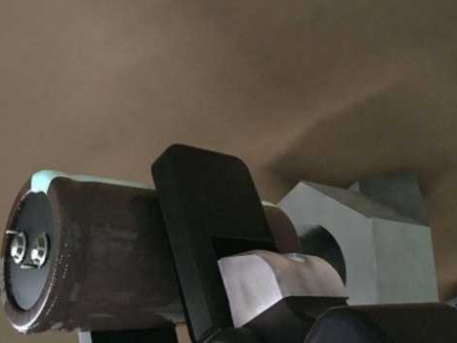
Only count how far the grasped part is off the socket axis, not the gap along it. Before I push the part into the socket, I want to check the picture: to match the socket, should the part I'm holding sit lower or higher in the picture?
lower
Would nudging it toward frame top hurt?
Yes
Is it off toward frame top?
Yes
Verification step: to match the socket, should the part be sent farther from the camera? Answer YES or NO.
YES
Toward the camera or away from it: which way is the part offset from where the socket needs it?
Toward
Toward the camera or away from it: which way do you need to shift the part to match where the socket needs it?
Away
